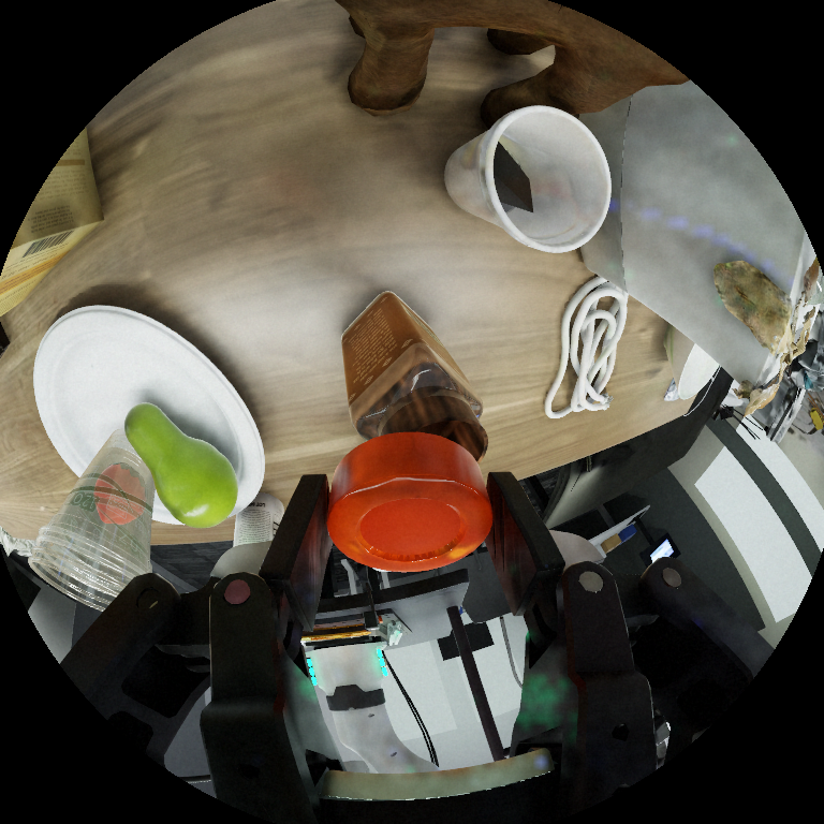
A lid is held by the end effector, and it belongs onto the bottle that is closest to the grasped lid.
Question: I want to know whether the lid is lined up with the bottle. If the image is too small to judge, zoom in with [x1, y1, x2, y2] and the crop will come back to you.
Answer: [160, 260, 490, 590]
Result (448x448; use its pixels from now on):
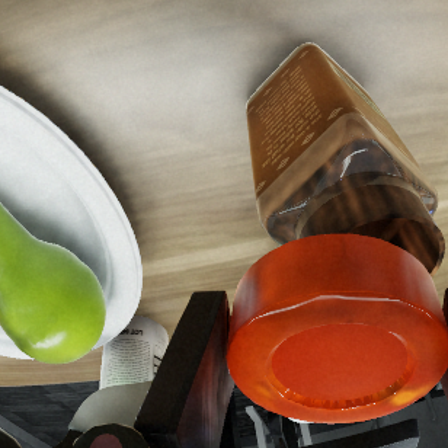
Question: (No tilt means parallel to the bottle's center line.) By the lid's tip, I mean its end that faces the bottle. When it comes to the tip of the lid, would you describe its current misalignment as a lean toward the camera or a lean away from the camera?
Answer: Away
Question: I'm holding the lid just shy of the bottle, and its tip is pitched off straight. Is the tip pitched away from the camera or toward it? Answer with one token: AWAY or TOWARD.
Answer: AWAY
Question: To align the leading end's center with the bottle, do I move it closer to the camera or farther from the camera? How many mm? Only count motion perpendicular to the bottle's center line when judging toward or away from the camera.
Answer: Farther, 7.8 mm
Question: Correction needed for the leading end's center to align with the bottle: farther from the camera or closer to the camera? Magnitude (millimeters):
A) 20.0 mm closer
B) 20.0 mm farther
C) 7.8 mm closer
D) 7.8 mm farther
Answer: D
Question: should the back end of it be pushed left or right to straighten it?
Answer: right
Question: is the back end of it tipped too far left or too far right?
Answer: left
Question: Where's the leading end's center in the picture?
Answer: (336, 316)
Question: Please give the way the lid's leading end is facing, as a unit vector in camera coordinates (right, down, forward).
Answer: [-0.06, -0.52, 0.85]
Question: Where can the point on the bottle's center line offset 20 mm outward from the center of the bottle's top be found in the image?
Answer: (404, 334)
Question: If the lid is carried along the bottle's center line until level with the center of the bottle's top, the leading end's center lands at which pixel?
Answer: (322, 267)
